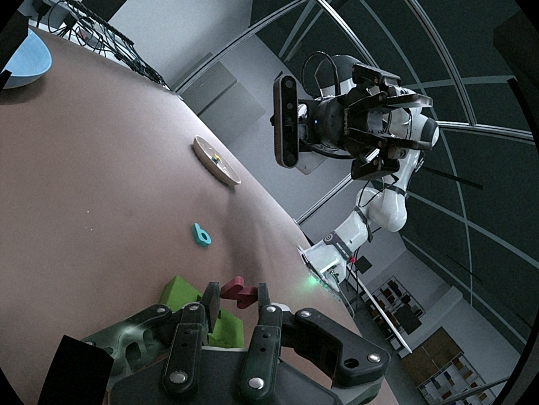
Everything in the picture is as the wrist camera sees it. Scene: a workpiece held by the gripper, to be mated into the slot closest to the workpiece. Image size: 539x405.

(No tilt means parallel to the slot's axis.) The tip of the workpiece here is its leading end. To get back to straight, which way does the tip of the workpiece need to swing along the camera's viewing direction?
Toward the camera
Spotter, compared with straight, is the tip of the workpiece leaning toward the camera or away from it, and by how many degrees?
Away from the camera, 9°
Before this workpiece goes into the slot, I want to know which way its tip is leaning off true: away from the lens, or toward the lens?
Away from the lens
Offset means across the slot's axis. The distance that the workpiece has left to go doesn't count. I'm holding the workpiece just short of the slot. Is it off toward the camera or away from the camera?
It's off toward the camera.
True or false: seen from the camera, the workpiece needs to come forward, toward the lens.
False
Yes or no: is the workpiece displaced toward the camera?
Yes
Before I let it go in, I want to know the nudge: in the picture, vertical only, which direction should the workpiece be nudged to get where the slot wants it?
Up
